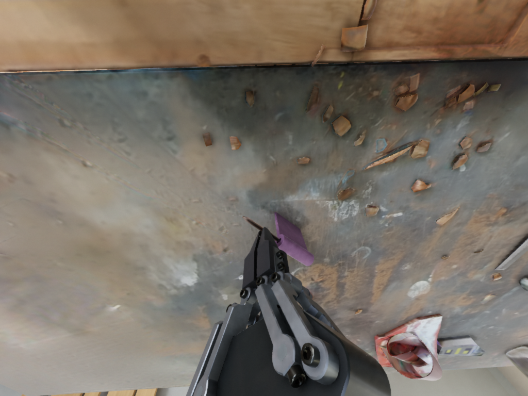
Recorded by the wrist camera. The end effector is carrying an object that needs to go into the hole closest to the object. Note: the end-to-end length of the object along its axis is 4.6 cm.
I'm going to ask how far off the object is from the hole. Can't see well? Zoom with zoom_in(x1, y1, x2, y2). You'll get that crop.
zoom_in(230, 190, 330, 290)
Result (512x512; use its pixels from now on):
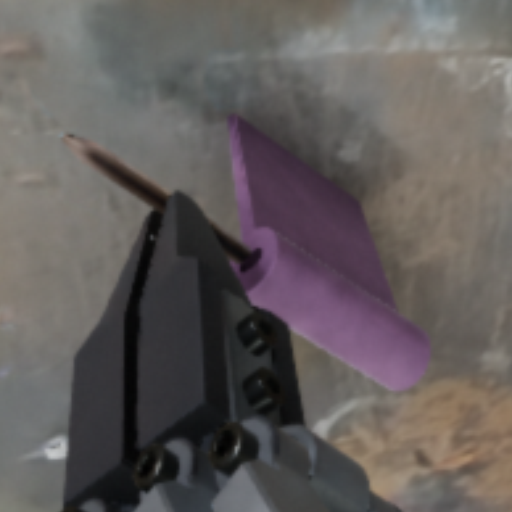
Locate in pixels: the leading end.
(244, 256)
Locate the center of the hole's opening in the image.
(251, 260)
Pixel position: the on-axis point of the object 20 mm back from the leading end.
(169, 206)
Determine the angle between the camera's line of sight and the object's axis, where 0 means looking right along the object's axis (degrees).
56°
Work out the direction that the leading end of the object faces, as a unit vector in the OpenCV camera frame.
[0.74, 0.56, 0.38]
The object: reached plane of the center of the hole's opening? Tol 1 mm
yes
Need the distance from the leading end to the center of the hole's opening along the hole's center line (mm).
0.2 mm
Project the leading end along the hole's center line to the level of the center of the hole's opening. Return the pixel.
(245, 256)
